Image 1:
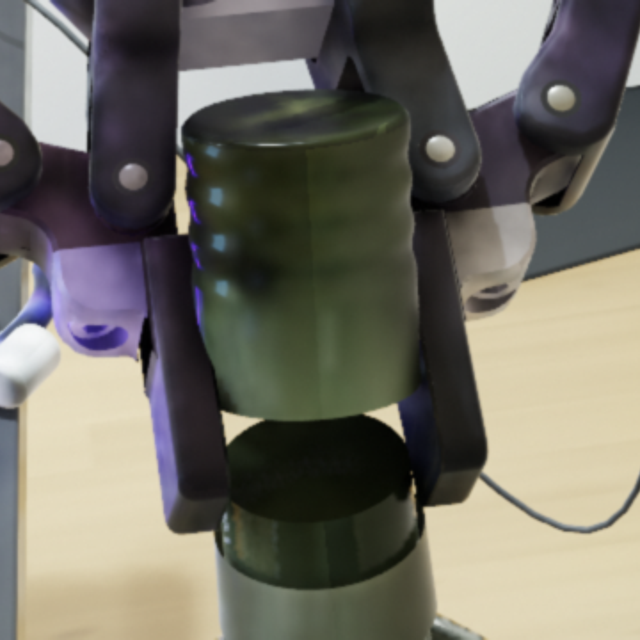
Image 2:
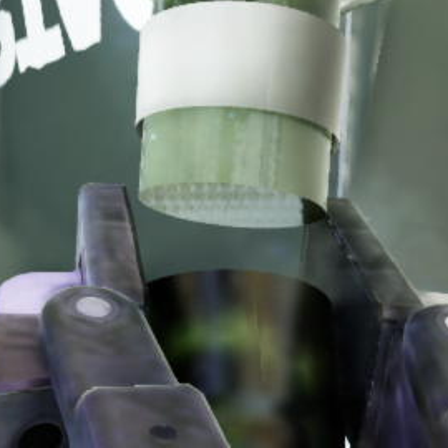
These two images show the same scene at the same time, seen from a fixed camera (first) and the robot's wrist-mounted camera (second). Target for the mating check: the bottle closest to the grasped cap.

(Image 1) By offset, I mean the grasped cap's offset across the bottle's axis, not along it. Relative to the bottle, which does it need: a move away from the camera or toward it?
away

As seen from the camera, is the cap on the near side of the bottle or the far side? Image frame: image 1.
near

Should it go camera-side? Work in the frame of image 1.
No.

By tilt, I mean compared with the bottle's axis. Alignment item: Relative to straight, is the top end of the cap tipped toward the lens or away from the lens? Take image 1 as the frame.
The top end is tipped 15° away from the lens.

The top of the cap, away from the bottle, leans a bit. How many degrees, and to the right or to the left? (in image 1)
2° to the right

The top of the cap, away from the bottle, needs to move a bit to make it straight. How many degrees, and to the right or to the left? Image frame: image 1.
2° to the left

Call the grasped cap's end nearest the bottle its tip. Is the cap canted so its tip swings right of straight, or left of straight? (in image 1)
Left

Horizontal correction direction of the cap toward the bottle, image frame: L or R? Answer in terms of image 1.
L

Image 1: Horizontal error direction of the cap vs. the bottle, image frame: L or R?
R
